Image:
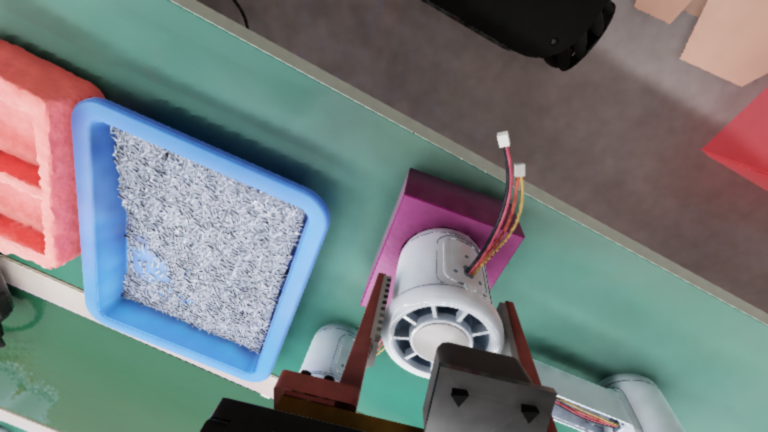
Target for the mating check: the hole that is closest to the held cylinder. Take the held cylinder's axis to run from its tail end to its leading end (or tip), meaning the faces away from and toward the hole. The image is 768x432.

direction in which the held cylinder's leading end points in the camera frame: [0.14, -0.48, 0.87]
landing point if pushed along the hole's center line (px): (440, 259)

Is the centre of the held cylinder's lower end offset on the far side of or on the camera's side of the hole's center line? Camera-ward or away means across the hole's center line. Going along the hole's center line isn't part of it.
camera's side
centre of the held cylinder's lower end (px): (440, 260)
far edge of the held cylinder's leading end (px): (440, 290)
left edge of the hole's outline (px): (397, 262)
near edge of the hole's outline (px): (440, 226)
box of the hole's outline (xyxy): [398, 226, 482, 295]
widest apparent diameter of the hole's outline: 84 px
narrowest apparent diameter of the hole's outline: 69 px
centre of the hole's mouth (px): (439, 263)
